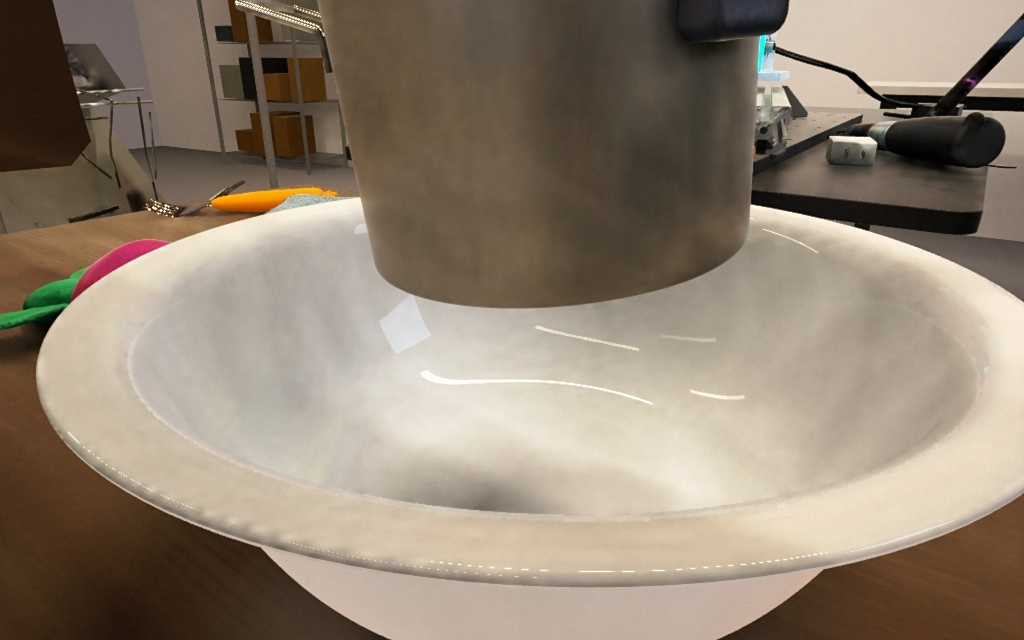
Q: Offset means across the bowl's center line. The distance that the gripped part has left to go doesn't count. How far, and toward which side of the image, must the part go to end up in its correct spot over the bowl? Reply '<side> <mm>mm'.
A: left 3.8mm
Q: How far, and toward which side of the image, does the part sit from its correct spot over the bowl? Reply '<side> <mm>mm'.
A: right 3.8mm
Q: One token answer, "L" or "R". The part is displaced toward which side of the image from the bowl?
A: R
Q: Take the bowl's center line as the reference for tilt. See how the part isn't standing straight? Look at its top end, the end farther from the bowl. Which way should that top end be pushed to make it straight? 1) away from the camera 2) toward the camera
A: 1
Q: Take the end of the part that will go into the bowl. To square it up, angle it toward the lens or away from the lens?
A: Toward the lens
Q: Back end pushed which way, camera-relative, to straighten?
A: Away from the camera.
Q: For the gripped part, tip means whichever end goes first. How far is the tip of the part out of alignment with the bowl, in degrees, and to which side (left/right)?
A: 6 degrees, right
